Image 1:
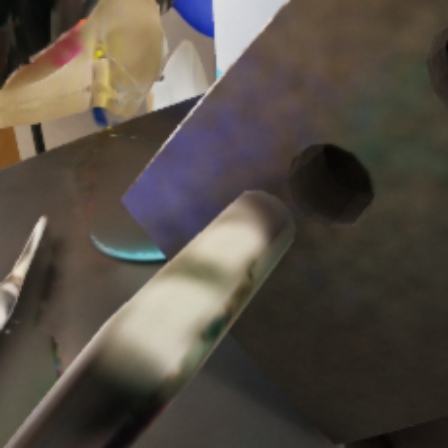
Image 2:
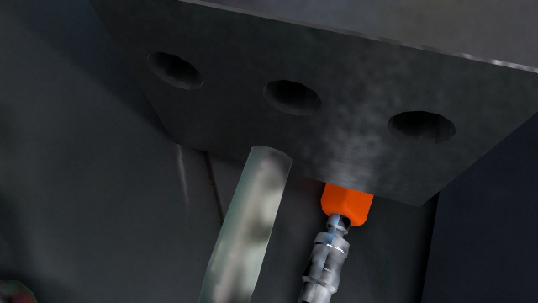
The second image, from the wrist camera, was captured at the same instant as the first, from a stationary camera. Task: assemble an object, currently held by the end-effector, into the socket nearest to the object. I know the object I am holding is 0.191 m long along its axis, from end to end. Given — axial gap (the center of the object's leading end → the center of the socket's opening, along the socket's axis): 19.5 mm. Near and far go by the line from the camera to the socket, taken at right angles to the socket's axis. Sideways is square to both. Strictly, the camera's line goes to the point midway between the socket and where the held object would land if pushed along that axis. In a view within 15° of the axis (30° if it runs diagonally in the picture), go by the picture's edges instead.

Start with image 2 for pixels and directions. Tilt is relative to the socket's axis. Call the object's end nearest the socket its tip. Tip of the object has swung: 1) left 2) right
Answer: 2
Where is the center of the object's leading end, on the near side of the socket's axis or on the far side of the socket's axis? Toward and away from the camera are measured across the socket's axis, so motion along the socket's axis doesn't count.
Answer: near side
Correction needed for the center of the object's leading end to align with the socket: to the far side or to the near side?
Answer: far side
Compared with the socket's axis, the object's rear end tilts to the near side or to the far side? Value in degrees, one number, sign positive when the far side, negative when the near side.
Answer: 5
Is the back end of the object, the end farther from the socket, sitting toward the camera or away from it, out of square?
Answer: Away from it
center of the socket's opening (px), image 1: (329, 187)
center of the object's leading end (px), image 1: (264, 220)
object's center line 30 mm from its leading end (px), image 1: (142, 352)
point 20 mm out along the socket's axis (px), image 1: (277, 239)
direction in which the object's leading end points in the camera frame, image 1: [0.44, -0.43, 0.79]
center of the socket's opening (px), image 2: (291, 99)
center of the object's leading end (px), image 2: (272, 154)
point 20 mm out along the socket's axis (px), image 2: (272, 161)
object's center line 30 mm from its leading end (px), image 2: (231, 272)
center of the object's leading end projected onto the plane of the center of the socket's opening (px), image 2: (291, 92)
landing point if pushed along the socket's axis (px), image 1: (317, 173)
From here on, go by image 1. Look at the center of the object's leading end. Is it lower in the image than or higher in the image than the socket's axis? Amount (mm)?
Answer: higher, 3.5 mm
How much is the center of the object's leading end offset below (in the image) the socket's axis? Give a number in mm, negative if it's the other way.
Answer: -3.5
